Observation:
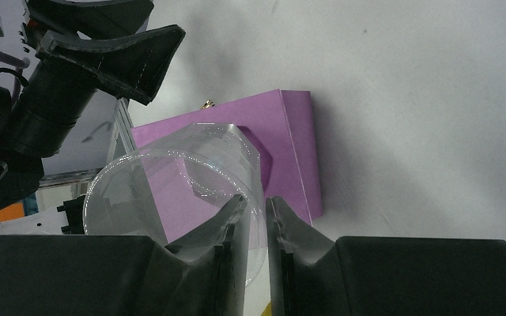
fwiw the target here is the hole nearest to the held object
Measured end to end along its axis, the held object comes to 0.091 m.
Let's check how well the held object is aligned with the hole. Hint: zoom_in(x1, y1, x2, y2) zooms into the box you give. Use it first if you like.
zoom_in(100, 90, 290, 280)
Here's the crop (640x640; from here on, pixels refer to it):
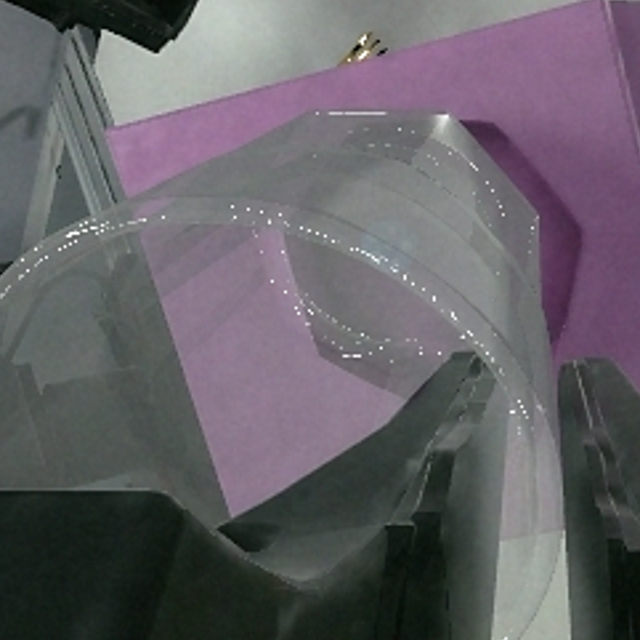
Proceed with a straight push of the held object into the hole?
No. Tilt the held object's back end 10° toward the top of the picture, pivoting on its leading end. Shift the held object 7.4 mm to the right and 6.3 mm toward the bottom of the picture. Then push it straight in.
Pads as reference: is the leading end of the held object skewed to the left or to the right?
Right
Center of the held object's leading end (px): (390, 243)
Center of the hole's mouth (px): (431, 264)
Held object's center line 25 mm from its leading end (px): (363, 292)
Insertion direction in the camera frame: [0.12, -0.20, 0.97]
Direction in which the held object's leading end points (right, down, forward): [0.10, -0.36, 0.93]
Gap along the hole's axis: 7.8 mm
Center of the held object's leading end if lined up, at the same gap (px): (424, 272)
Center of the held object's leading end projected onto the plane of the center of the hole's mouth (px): (399, 236)
